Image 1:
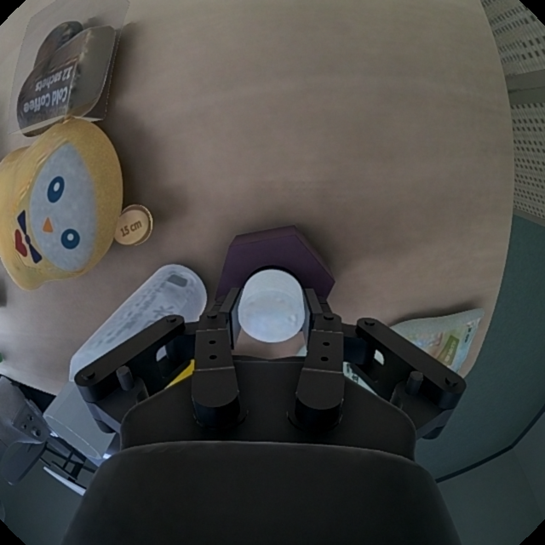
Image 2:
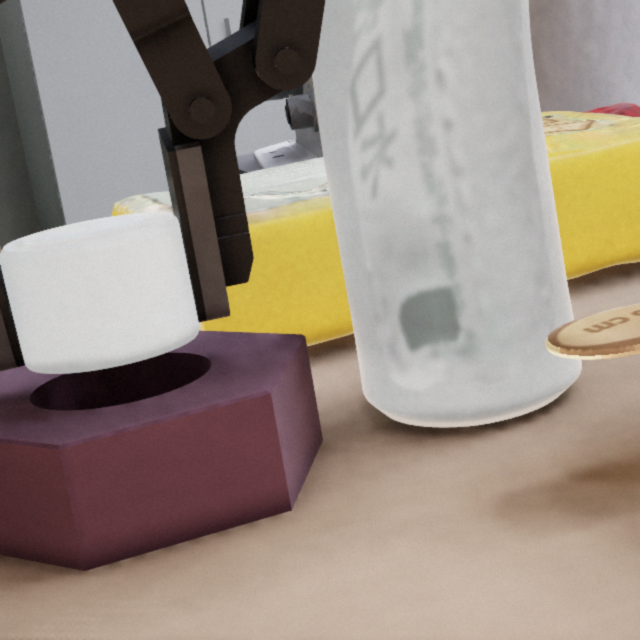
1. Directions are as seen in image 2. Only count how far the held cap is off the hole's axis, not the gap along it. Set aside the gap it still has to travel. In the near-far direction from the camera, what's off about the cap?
It's too near the camera.
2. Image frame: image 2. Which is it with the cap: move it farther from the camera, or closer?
Move it farther from the camera, 1.6 mm.
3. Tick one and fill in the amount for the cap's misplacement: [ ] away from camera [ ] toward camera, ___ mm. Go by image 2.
Toward camera, 1.6 mm
